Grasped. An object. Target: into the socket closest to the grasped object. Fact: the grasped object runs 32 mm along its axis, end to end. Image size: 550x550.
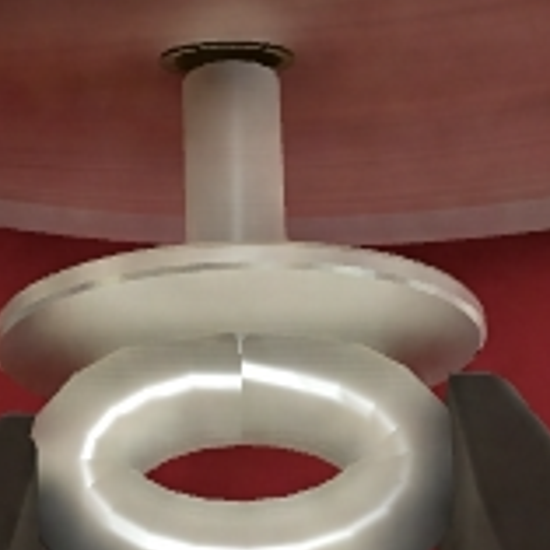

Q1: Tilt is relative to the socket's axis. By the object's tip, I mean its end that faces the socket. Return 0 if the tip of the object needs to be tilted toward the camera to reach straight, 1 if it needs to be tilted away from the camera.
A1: 0
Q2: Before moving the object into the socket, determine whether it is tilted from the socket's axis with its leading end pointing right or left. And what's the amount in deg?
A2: Left, 1°
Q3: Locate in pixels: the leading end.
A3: (230, 81)
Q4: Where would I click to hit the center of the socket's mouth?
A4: (227, 63)
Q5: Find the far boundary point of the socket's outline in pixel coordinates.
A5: (227, 76)
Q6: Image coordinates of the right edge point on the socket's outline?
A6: (281, 62)
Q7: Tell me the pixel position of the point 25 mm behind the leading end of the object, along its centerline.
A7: (244, 501)
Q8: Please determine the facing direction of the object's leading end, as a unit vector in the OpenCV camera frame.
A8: [-0.04, -0.92, 0.38]
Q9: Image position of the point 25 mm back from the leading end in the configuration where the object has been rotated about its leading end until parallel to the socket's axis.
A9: (240, 515)
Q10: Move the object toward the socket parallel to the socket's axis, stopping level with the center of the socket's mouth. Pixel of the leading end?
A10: (230, 63)
